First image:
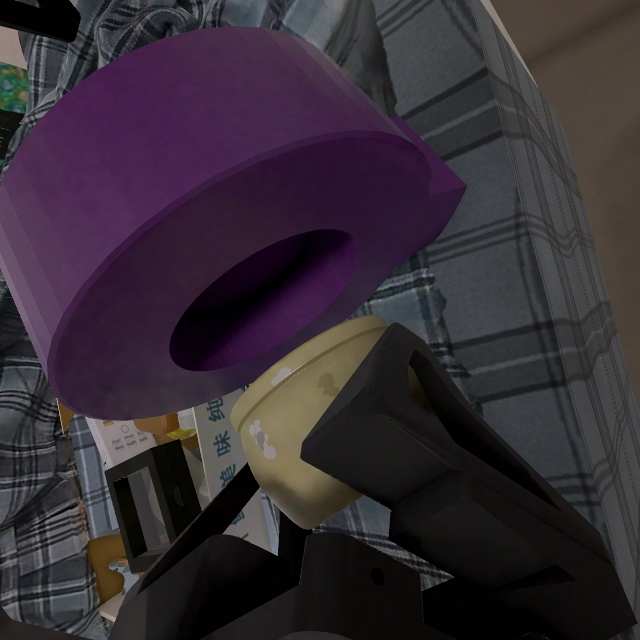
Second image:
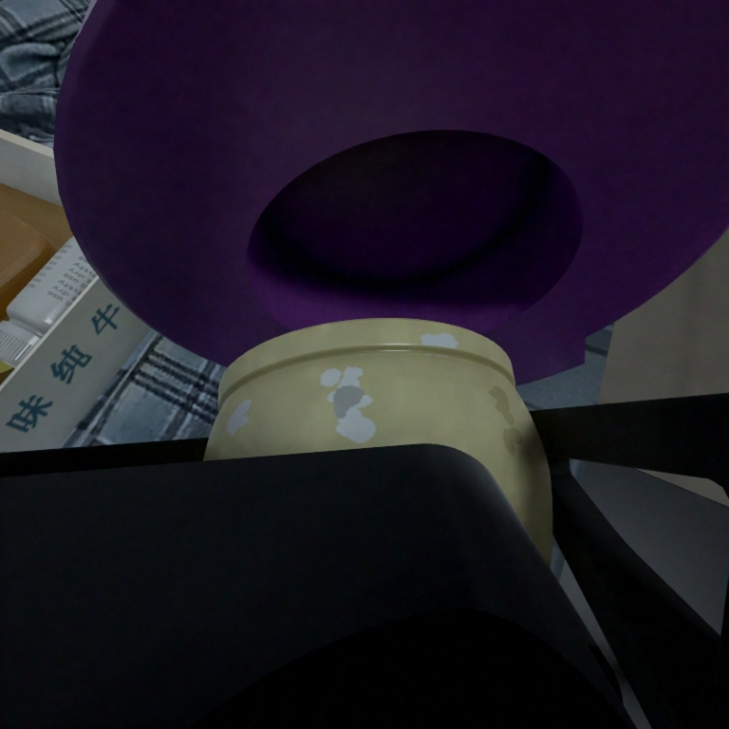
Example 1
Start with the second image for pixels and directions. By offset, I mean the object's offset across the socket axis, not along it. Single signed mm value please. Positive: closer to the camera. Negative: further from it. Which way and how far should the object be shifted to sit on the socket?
13.9

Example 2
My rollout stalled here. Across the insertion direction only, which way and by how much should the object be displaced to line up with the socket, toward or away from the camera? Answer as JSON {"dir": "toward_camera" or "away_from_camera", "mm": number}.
{"dir": "toward_camera", "mm": 13.9}

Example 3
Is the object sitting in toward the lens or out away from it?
out

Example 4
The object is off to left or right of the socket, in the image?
Left

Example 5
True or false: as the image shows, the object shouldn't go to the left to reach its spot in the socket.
True

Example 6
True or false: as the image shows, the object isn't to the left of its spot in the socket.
False
